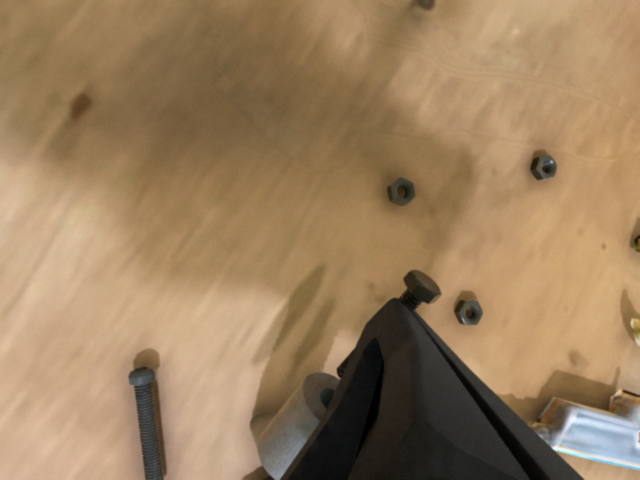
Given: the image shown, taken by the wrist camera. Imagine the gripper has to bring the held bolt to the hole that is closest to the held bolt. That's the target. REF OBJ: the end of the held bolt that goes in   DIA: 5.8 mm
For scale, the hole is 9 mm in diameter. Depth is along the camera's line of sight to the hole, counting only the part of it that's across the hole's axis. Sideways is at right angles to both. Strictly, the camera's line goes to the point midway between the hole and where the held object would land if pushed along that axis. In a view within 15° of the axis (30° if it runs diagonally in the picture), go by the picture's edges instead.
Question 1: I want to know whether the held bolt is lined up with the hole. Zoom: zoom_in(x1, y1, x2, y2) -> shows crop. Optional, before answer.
zoom_in(280, 350, 380, 450)
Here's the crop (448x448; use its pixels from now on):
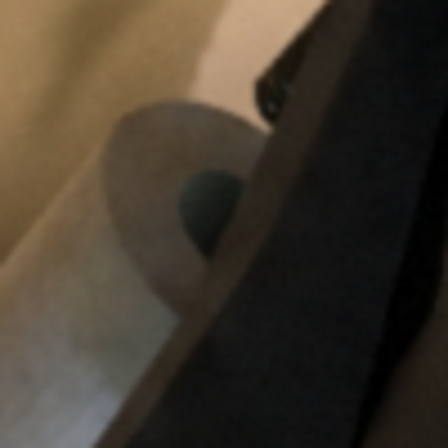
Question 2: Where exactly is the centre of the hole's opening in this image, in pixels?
[236, 226]
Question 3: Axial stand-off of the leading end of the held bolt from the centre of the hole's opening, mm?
5.0 mm
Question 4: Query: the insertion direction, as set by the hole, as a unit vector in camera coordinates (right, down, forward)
[-0.51, 0.75, 0.42]
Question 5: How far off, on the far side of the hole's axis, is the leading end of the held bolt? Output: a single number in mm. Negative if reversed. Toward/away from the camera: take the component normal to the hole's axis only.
6.3
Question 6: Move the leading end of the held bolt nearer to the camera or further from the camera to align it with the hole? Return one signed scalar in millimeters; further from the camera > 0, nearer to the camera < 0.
-6.3
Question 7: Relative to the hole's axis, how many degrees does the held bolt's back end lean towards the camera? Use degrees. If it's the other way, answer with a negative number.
-3
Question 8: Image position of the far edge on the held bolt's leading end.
[299, 95]
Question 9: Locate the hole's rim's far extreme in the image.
[263, 194]
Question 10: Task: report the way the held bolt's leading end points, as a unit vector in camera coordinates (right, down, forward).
[-0.55, 0.75, 0.38]
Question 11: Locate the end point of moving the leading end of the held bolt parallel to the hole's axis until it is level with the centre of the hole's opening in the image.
[246, 156]
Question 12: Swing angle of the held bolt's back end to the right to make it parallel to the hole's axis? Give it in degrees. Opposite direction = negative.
-1
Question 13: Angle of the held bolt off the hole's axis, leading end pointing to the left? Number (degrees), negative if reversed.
1
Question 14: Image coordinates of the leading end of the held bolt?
[284, 112]
